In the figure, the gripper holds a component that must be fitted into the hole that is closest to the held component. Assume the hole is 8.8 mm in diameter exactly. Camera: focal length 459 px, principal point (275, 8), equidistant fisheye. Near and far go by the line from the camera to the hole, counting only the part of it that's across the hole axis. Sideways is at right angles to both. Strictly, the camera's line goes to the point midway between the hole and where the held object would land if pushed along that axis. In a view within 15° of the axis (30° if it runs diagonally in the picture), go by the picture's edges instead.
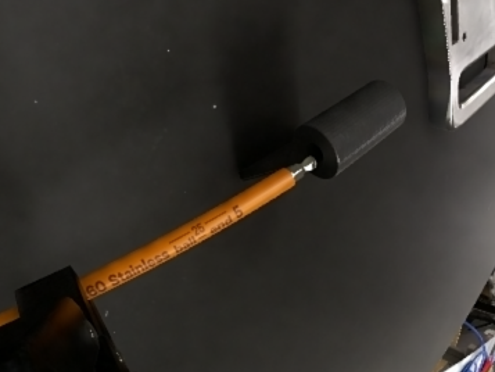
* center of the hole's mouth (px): (314, 152)
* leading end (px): (313, 160)
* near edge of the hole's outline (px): (320, 149)
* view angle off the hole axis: 55°
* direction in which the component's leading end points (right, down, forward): [0.80, -0.34, 0.50]
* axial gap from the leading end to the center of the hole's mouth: 2.4 mm
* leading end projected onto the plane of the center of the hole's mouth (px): (317, 157)

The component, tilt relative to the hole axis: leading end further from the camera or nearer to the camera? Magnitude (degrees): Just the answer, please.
nearer, 10°

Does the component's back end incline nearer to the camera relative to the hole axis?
no
